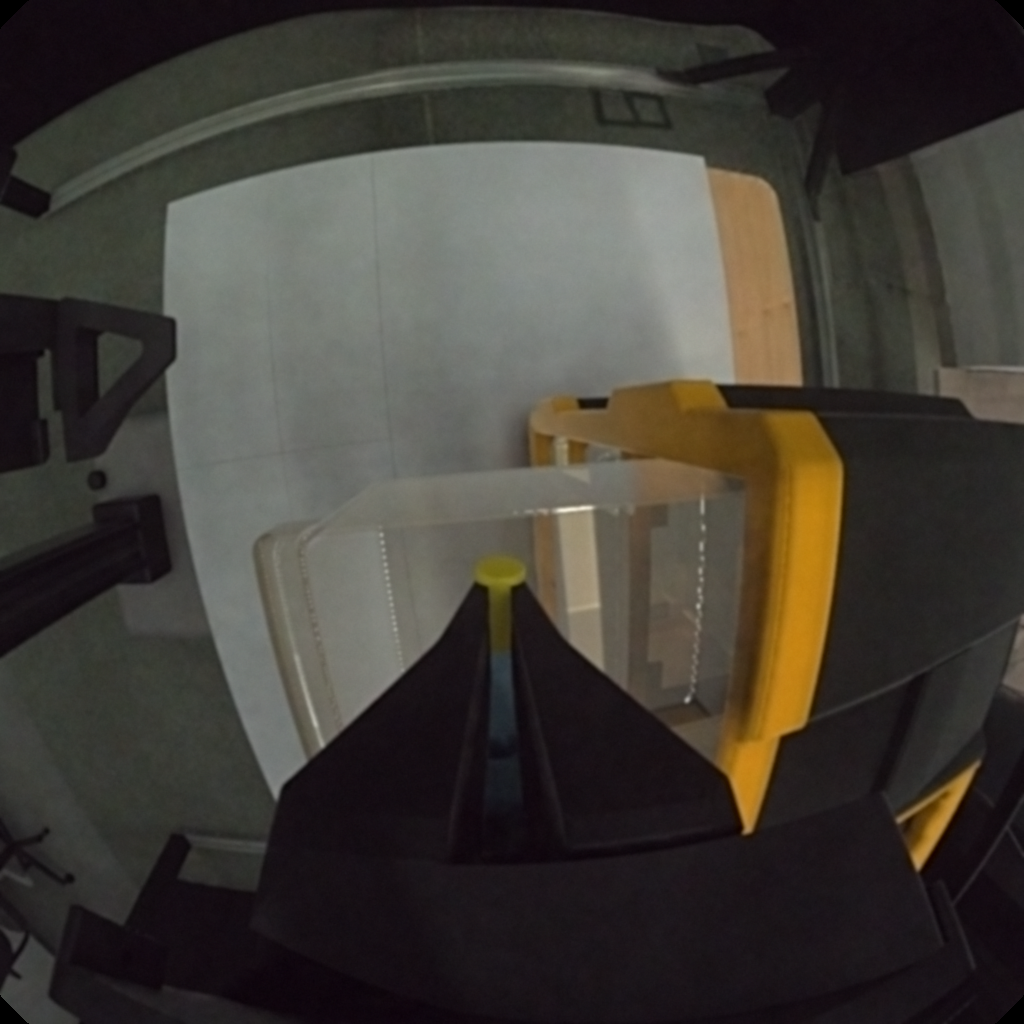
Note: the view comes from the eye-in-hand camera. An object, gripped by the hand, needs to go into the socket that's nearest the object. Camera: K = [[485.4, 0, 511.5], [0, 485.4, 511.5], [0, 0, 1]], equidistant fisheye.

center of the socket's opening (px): (498, 745)
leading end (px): (497, 649)
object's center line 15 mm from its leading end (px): (499, 600)
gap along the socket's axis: 24 mm
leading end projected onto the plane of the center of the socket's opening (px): (502, 725)
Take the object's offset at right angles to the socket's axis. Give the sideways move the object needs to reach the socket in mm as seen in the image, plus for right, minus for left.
-2 mm
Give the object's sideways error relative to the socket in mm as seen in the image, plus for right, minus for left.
+2 mm
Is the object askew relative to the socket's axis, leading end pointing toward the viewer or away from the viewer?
away
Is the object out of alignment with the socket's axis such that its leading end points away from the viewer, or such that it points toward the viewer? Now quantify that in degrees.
10.2° away
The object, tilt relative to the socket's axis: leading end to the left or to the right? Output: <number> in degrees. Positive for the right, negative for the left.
-3.7
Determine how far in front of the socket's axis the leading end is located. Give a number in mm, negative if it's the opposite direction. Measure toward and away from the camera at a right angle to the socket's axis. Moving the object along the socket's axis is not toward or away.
-9
